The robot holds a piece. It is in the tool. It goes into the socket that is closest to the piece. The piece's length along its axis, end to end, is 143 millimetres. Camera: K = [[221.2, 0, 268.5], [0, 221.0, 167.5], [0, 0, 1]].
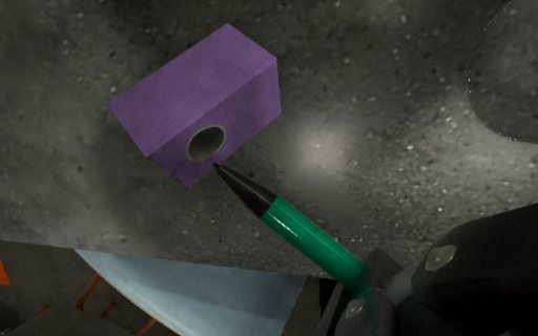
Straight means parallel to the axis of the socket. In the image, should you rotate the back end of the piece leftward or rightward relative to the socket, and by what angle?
Leftward, 10°
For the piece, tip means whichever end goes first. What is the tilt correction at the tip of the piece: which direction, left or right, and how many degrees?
Right, 10°
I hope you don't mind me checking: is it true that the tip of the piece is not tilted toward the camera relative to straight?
No
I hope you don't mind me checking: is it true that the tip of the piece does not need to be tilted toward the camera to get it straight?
Yes
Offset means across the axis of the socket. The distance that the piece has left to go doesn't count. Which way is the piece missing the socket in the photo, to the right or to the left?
It's missing it to the left.
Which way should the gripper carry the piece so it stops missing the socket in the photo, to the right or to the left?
It should carry it to the right.
